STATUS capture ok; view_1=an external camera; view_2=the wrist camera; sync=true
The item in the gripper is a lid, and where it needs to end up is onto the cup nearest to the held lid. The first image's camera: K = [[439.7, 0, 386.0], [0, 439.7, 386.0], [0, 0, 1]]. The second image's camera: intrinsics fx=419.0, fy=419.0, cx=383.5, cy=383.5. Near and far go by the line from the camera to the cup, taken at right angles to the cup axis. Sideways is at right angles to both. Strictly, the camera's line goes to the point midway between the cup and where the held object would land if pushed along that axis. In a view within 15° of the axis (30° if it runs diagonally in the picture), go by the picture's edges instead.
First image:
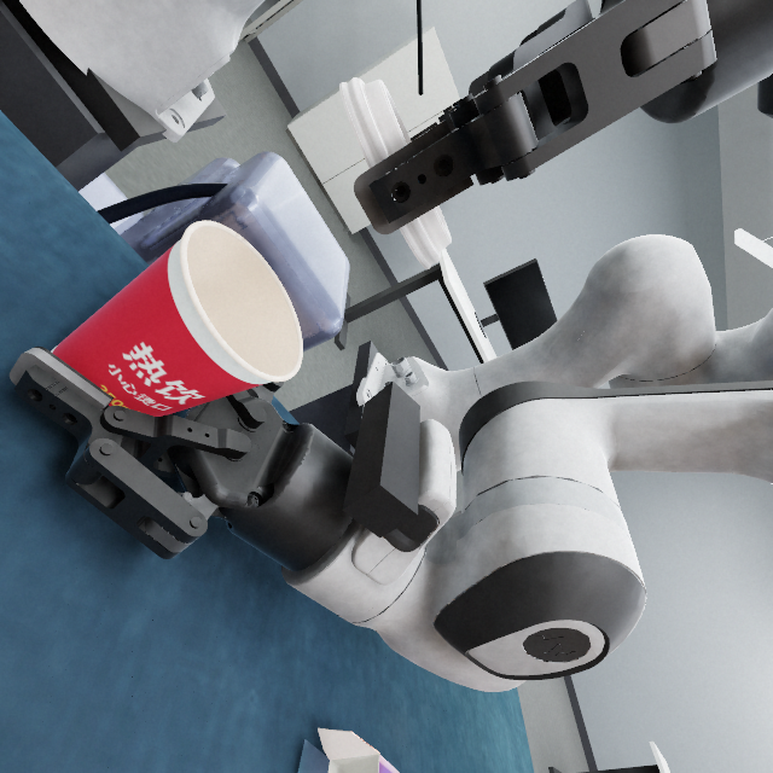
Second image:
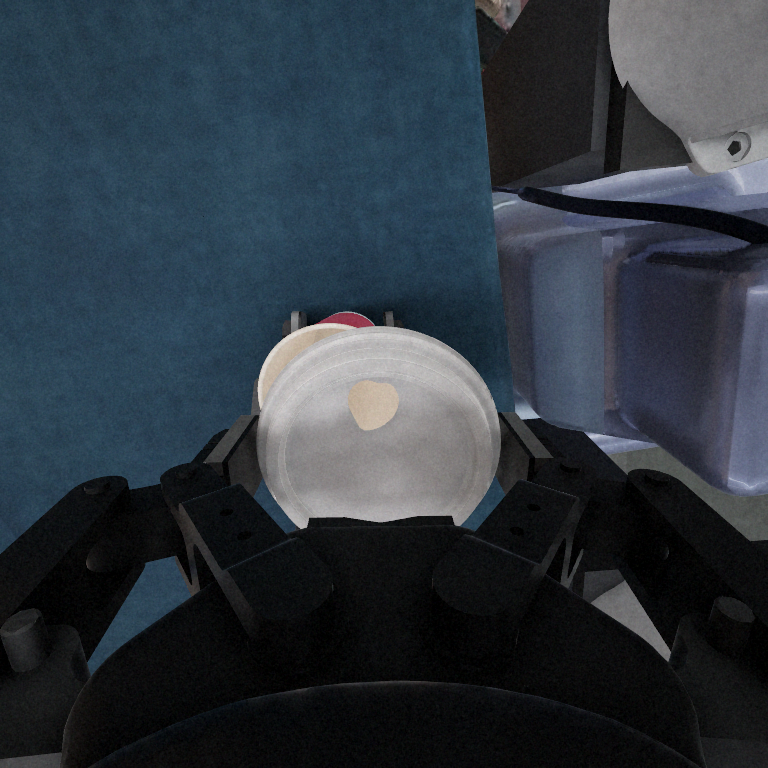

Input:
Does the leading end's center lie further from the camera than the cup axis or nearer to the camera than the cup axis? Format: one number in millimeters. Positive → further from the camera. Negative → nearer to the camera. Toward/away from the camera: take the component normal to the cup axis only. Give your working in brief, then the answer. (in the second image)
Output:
The second image: leading end at (379, 444), cup at (332, 397)
The first image: leading end at (389, 182), cup at (252, 301)
Let g be the gap along the axis, d the offset away from the second image's camera, and s the offset to the right in the second image
s ≈ 22.3 mm
In the second image it looks 10.9 mm out along the axis: 0.39 g + 0.91 d - 0.12 s = 10.9
In the first image it looks 78.2 mm out along the axis: 0.88 g - 0.02 d + 0.47 s = 78.2
Solving: g = 76.5 mm, d = -17.9 mm
Answer: -17.9
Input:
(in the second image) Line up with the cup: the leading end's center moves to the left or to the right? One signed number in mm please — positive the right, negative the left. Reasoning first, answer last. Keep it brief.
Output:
Leading end at (379, 444), cup at (332, 397)
Gap along the axis ≈ 76.3 mm
Pushed straight on, it lands at (380, 374)
Its miss has a component of 42.8 px to the right
Scale that way ≈ 1.92 px/mm
Offset = 42.8 / 1.92 = 22.3 mm
Answer: -22.3
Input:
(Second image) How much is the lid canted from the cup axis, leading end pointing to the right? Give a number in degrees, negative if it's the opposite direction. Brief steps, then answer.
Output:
Leading end at (379, 444)
10 mm back along its center line: (379, 459)
If it were straight, that would be at (378, 459)
The difference has a component of 0.4 px to the right
At about 3.09 px/mm, that's 0.4 / 3.09 = 0.1 mm
Its tail end leans asin(0.1 / 10) = 1° that way, so its leading end points to the left
Answer: -1
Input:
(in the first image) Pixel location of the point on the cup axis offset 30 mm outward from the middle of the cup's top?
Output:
(306, 272)
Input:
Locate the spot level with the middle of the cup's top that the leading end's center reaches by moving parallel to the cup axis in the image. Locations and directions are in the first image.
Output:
(254, 261)
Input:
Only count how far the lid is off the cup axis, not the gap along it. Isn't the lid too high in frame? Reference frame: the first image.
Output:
Yes
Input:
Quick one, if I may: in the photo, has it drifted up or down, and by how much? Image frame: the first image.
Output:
Up, 15.5 mm
